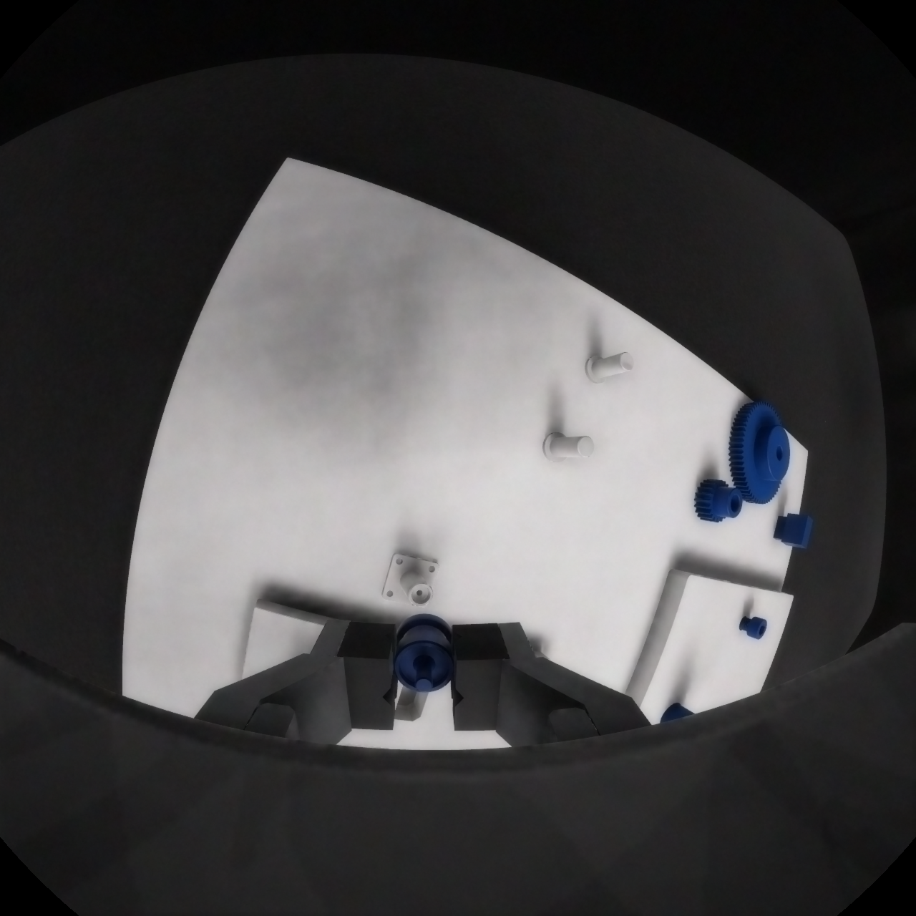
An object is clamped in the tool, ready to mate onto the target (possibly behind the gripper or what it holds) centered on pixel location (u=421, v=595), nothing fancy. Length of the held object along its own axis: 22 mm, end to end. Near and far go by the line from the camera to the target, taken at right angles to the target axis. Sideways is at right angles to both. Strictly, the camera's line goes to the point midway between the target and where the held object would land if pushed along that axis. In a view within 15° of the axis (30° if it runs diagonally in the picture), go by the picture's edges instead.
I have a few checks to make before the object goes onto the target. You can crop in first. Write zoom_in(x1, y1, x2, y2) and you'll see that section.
zoom_in(330, 540, 540, 750)
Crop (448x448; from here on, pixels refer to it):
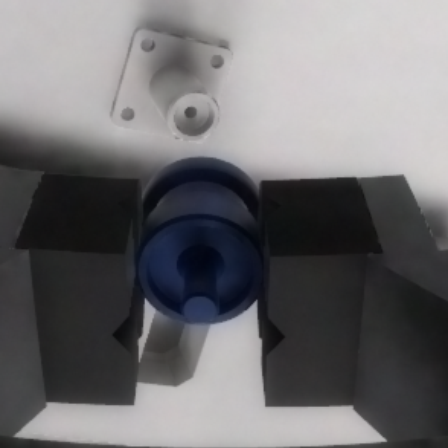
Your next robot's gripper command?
Swing the object's rear end 12° to the right and 9° further from the camera, pivoting on its leading end. Move the object 6.1 mm to the right and 3.8 mm further from the camera. Then slide it straight on.
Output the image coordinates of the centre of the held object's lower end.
(202, 211)
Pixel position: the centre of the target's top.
(194, 116)
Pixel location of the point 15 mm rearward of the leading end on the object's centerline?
(200, 272)
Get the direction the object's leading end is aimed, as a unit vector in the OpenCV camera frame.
[-0.07, 0.01, 1.00]
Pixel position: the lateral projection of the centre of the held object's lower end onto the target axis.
(262, 205)
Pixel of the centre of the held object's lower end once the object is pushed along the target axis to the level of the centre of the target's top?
(147, 119)
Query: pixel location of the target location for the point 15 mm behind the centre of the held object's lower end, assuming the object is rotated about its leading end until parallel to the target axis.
(240, 272)
